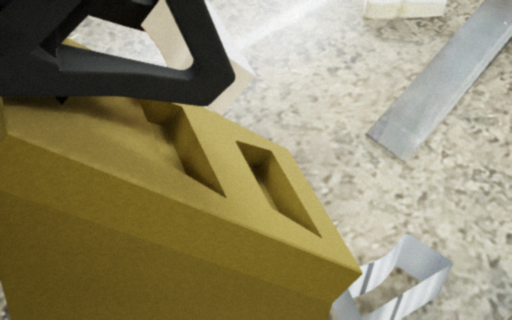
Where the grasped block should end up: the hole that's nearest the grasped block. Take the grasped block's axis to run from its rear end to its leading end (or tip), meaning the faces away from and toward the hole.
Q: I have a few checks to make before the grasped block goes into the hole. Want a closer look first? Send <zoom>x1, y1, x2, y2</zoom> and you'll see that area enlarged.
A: <zoom>0, 0, 280, 280</zoom>
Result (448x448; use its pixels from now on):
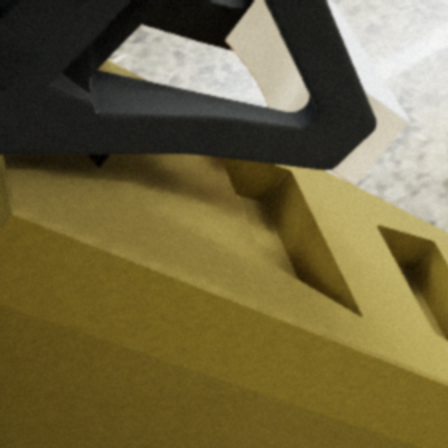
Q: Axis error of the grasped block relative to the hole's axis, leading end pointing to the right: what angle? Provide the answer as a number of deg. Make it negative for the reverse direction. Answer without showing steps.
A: +1
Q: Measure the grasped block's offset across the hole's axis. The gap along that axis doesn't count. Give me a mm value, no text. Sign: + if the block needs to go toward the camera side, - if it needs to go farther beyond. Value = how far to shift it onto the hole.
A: 4.4
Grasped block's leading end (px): (283, 102)
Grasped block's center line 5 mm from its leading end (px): (297, 85)
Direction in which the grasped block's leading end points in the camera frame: [-0.63, 0.71, 0.32]
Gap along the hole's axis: 19.2 mm
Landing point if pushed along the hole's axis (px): (230, 167)
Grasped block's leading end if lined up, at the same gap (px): (337, 156)
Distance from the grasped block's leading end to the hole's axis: 16.6 mm
